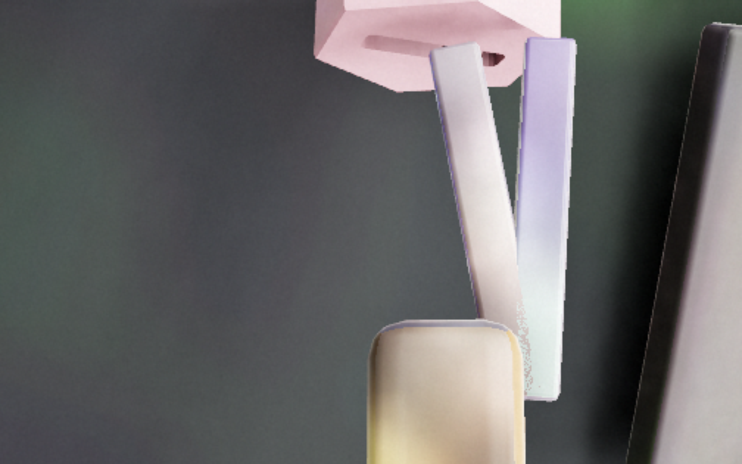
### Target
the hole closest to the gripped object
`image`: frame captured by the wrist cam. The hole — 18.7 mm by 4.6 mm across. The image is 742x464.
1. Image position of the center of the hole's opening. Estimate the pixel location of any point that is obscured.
(433, 51)

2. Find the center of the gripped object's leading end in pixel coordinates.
(502, 40)

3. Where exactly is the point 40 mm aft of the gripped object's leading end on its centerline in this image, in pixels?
(506, 380)

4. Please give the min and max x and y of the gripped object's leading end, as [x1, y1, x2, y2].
[429, 32, 576, 46]

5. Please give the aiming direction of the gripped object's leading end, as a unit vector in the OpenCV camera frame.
[0.01, -0.98, 0.18]

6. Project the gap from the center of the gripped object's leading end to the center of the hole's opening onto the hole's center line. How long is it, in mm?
3 mm

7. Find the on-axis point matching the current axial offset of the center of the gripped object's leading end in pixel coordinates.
(432, 73)

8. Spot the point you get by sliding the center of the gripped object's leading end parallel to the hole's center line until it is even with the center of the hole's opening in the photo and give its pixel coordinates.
(502, 15)

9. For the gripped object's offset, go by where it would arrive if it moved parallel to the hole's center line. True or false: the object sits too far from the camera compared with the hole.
False

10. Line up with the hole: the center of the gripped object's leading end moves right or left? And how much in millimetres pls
left, 8 mm

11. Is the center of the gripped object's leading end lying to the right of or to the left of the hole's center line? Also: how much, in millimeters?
right, 8 mm

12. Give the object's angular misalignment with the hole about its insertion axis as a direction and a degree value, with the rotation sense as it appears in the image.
anticlockwise 21 deg

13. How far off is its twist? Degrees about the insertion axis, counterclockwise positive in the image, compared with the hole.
+21

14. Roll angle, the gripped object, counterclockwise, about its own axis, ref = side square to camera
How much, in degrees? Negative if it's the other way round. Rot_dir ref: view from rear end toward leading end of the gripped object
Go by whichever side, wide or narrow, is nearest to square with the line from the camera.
-2

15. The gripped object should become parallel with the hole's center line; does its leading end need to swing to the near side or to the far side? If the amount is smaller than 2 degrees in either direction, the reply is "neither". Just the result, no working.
neither

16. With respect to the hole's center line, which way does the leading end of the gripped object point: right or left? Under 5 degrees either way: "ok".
ok

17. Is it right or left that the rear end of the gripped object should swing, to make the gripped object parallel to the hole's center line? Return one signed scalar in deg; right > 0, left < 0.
-1
